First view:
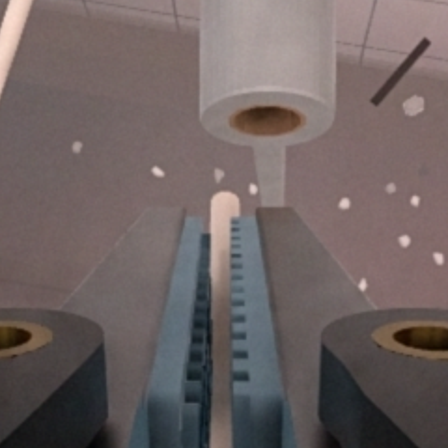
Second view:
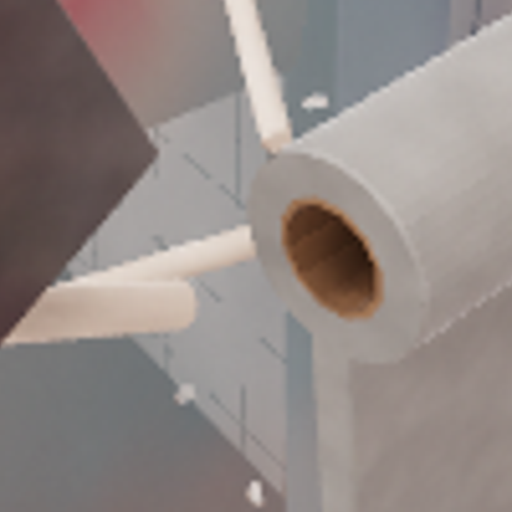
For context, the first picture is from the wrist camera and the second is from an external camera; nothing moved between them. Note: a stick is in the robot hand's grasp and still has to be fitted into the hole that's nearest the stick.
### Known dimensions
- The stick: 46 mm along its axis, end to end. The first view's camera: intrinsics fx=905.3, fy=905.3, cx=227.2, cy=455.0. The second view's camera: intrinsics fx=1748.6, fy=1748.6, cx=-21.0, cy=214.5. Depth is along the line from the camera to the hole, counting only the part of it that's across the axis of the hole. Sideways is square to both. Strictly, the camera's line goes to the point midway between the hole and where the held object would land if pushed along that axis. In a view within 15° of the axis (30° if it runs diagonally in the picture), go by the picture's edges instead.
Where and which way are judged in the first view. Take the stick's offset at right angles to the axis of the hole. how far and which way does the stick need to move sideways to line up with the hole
6.1 mm right

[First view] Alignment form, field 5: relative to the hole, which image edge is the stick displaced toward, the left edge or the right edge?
Left edge

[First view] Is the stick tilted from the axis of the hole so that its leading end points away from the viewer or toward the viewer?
Away

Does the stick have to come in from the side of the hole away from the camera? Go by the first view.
Yes

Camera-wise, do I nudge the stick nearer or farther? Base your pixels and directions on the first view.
nearer

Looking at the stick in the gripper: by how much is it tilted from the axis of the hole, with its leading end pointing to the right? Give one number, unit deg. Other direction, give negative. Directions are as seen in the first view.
0
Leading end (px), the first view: (225, 199)
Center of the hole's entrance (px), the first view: (267, 121)
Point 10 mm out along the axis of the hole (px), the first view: (266, 188)
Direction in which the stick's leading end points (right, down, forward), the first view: [0.01, -0.86, 0.51]
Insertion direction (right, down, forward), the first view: [0.01, -1.00, 0.05]
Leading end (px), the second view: (182, 304)
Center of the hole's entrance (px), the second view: (330, 259)
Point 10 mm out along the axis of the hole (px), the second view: (243, 315)
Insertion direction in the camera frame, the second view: [0.79, -0.44, 0.44]
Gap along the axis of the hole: 11.1 mm
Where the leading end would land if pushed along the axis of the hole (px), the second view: (277, 244)
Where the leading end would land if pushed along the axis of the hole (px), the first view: (226, 126)

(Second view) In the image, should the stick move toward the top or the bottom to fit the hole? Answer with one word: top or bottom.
bottom
